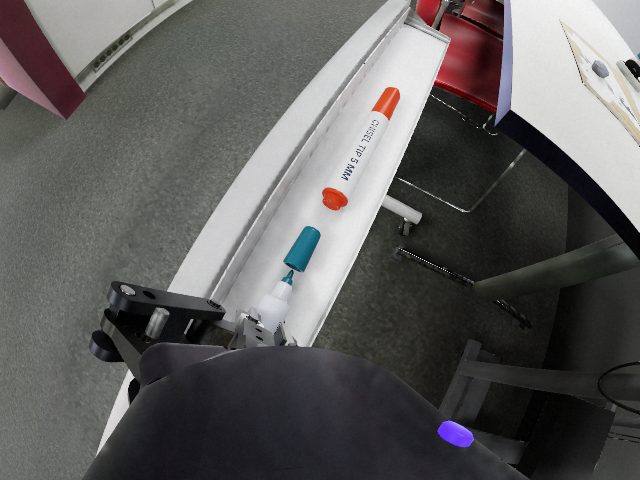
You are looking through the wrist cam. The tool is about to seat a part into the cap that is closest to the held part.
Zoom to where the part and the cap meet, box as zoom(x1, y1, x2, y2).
zoom(230, 240, 330, 340)
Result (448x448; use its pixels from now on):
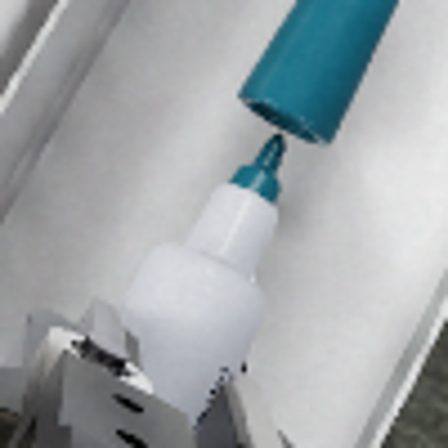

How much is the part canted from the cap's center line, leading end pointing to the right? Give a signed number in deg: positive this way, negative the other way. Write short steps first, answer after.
Leading end at (282, 132)
30 mm back along its center line: (195, 308)
If it were straight, that would be at (186, 309)
The difference has a component of 7.0 px to the right
At about 7.03 px/mm, that's 7.0 / 7.03 = 1.0 mm
Its rear end leans asin(1.0 / 30) = 2° that way, so its leading end points to the left
So: -2

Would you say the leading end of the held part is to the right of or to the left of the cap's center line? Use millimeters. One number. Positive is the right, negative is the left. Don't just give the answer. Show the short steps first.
Leading end at (282, 132), cap at (282, 122)
Gap along the axis ≈ 1.2 mm
Pushed straight in, it lands at (286, 124)
Its miss has a component of 4.5 px to the right
Scale that way ≈ 6.73 px/mm
Offset = 4.5 / 6.73 = 0.7 mm
So: 0.7

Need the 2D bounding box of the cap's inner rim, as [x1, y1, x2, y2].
[248, 102, 316, 141]

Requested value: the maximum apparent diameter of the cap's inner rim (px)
78

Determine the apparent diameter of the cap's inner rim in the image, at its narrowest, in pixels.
12

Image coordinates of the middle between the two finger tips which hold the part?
(136, 409)

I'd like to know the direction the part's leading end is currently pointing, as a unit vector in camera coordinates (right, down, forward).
[0.37, -0.78, 0.50]

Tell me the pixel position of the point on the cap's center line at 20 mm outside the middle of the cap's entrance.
(218, 240)

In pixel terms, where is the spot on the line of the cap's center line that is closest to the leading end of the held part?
(278, 129)
